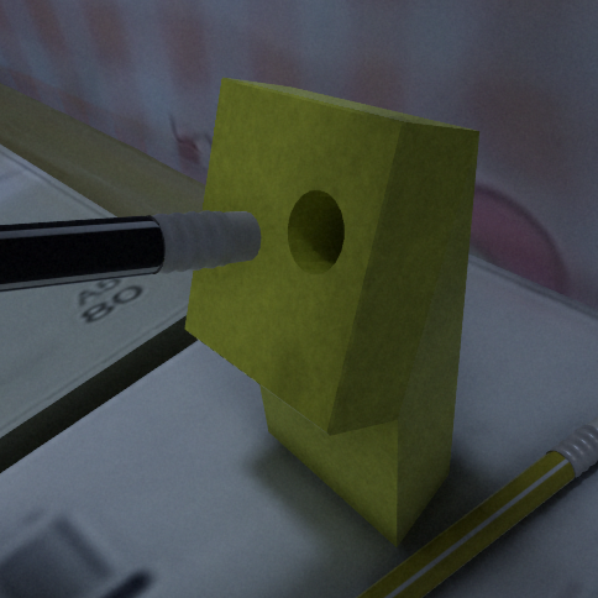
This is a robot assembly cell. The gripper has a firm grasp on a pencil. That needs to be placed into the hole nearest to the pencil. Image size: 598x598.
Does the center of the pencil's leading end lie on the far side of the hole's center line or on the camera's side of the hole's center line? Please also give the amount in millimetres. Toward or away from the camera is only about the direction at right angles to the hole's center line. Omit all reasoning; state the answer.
camera's side, 0.2 mm
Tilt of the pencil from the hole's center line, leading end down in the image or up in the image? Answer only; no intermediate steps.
up
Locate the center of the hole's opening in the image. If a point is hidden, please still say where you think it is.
[314, 232]
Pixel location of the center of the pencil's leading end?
[249, 235]
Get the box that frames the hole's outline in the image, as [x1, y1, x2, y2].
[287, 189, 344, 274]
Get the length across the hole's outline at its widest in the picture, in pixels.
85 px
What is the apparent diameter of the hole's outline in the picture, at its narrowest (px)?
57 px
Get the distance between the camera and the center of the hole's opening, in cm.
10.7 cm
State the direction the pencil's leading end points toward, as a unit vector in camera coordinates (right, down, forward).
[0.81, -0.16, 0.56]
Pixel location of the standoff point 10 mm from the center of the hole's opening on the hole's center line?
[260, 233]
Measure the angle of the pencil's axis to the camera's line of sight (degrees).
53.7 deg
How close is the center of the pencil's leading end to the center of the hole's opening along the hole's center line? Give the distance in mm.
11.9 mm
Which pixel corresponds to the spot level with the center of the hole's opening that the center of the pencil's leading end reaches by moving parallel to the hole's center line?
[315, 235]
